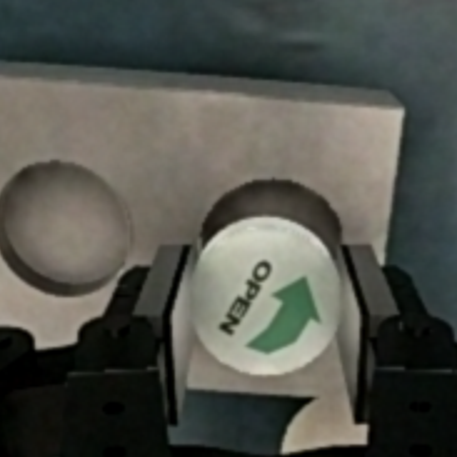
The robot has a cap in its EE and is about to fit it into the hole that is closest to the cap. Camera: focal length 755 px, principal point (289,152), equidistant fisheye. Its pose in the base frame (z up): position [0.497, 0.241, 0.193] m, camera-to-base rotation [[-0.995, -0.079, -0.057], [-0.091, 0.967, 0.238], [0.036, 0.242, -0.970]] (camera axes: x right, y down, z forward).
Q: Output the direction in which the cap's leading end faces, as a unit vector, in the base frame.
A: [-0.02, 0.22, -0.98]
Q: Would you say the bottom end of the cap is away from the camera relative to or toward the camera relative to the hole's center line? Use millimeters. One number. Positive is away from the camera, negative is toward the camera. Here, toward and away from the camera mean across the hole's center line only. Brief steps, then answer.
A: Leading end at (265,288), hole at (271,249)
Gap along the axis ≈ 17.1 mm
Pushed straight in, it lands at (264,259)
Its miss has a component of 10.1 px away from the camera
Scale that way ≈ 3.85 px/mm
Offset = 10.1 / 3.85 = 2.6 mm
Answer: 2.6
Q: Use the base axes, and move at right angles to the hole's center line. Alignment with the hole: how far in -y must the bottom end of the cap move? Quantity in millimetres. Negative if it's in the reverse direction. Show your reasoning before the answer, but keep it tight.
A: Move right ≈ 1.7 mm, along [-0.99, -0.10, 0.00]
Move away from the camera ≈ -2.6 mm, along [-0.10, 0.99, 0.00]
y: 1.7 × -0.1 + -2.6 × 0.99 = -2.7 mm
Answer: 2.7
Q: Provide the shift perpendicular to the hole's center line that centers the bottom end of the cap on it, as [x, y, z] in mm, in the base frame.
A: [-1.4, -2.8, 0.0]
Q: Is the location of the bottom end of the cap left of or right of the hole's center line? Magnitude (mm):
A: Left, 1.7 mm
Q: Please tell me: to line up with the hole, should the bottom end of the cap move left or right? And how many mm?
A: Right, 1.7 mm
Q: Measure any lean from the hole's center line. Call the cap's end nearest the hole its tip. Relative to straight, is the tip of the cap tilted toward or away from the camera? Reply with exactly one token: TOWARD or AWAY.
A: AWAY
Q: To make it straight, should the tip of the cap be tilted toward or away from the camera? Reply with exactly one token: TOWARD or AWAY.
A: TOWARD
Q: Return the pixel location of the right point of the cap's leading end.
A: (338,286)
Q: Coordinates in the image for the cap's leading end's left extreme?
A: (192,290)
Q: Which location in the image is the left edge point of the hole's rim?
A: (198,250)
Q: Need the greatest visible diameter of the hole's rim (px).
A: 147 px
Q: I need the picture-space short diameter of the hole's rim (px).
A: 136 px
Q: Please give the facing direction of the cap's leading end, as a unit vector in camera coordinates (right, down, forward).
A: [-0.04, -0.03, 1.00]
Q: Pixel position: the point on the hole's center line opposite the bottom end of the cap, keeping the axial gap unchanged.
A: (272,277)
